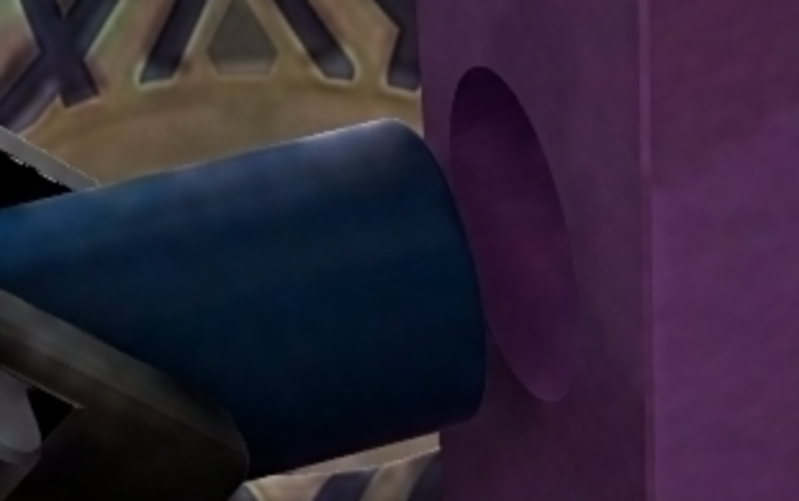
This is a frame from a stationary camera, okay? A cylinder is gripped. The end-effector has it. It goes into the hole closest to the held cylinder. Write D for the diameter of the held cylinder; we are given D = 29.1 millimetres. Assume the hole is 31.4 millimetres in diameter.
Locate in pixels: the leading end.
[432, 269]
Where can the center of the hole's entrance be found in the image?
[511, 234]
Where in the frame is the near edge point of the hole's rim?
[565, 221]
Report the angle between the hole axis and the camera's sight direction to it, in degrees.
72°
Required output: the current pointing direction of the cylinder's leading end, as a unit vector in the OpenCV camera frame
[0.95, -0.22, 0.23]
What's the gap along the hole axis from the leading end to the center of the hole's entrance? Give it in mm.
7 mm
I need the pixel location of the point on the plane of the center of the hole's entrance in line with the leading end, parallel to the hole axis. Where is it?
[501, 253]
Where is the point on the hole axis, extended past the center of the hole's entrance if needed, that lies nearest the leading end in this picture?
[442, 250]
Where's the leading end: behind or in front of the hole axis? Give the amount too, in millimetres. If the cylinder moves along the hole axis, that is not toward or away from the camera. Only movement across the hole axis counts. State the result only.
Behind, 4 mm
